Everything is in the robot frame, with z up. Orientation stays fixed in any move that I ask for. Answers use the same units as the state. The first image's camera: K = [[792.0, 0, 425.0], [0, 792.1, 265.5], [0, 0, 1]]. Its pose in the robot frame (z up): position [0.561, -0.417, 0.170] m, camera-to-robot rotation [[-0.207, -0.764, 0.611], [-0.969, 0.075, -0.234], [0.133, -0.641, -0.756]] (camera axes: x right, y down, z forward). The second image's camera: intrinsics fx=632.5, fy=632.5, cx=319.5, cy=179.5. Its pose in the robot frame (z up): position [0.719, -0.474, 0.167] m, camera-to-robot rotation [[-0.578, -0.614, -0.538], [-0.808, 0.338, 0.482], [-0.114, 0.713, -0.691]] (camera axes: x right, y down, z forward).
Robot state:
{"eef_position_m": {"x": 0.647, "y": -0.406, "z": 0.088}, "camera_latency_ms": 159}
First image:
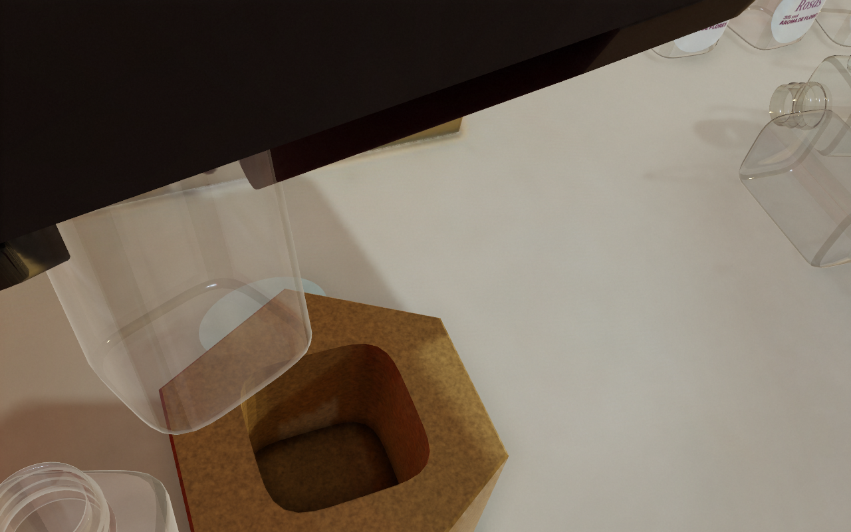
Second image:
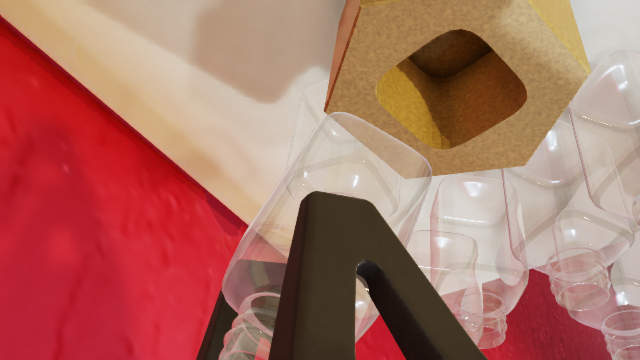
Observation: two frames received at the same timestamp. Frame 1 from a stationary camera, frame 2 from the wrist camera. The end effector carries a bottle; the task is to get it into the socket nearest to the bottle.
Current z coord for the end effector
0.088 m

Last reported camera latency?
159 ms

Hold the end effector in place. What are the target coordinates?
{"x": 0.647, "y": -0.406, "z": 0.088}
